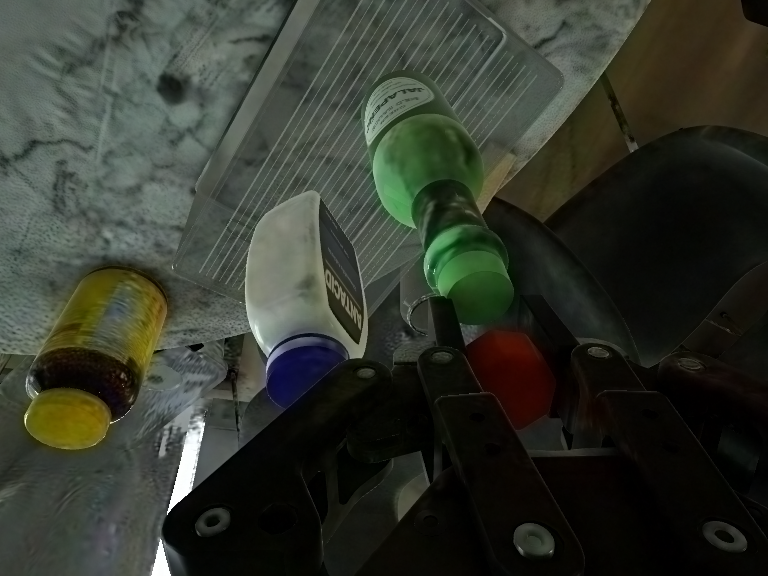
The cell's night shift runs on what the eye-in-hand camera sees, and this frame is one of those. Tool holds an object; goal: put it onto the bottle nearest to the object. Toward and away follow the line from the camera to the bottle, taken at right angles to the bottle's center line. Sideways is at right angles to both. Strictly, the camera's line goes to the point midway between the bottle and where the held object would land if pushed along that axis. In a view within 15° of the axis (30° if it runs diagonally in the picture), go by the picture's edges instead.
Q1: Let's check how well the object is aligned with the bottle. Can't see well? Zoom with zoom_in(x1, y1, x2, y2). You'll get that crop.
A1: zoom_in(400, 240, 600, 440)
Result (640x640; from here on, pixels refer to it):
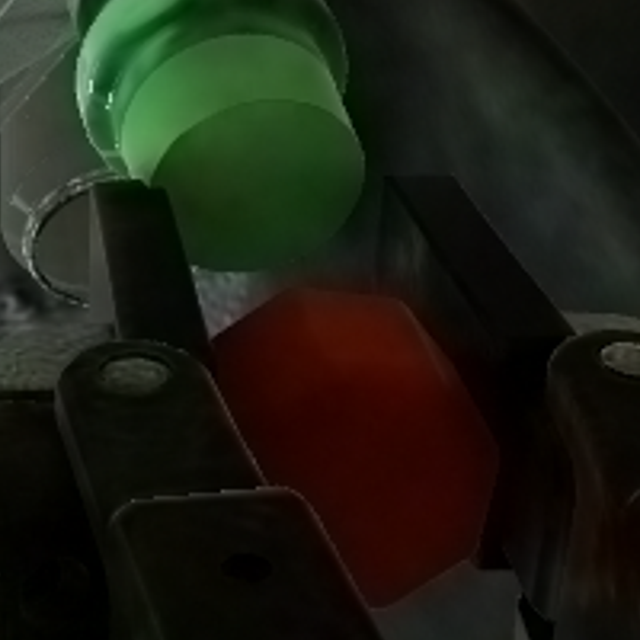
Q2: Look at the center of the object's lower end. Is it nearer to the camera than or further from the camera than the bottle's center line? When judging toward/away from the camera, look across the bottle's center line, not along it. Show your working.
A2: Leading end at [319, 409], bottle at [255, 190]
Gap along the axis ≈ 25.7 mm
Pushed straight on, it lands at [245, 222]
Its miss has a component of 26.0 px further from the camera
Scale that way ≈ 7.57 px/mm
Offset = 26.0 / 7.57 = 3.4 mm
So: Further
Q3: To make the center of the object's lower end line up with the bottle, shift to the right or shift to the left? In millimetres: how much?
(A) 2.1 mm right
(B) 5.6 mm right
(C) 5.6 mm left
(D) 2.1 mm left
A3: A
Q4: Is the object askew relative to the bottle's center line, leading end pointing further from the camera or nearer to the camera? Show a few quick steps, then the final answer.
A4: If it were straight, the object would be seen about 49° from end-on
It's seen about 34° from end-on
Its back end leans 49 - 34 = 15° nearer to the camera, so its leading end points further from the camera
So: Further
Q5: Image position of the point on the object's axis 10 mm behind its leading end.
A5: [346, 474]
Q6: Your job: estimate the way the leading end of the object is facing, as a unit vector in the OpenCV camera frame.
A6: [-0.01, -0.39, 0.92]
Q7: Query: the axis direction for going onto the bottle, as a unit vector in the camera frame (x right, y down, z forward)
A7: [-0.11, -0.60, 0.79]
